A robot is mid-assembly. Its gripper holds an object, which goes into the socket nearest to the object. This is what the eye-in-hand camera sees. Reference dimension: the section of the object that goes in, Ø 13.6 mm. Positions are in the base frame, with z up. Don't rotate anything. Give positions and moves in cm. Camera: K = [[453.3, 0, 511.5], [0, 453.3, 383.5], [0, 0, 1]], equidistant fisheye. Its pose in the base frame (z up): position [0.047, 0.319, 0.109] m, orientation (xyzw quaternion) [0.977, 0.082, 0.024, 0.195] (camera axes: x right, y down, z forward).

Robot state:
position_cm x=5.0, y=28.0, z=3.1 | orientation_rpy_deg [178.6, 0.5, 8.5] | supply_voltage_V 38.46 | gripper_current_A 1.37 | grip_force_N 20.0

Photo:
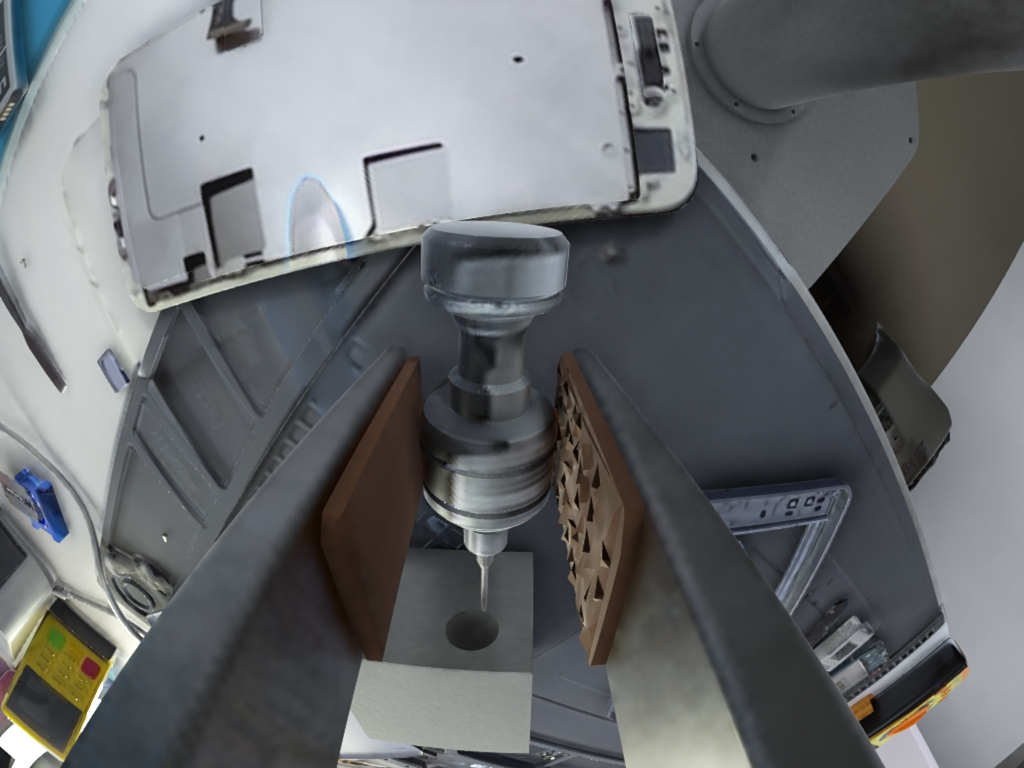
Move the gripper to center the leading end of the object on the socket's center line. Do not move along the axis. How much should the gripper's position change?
x=-0.3, y=-0.1, z=0.2
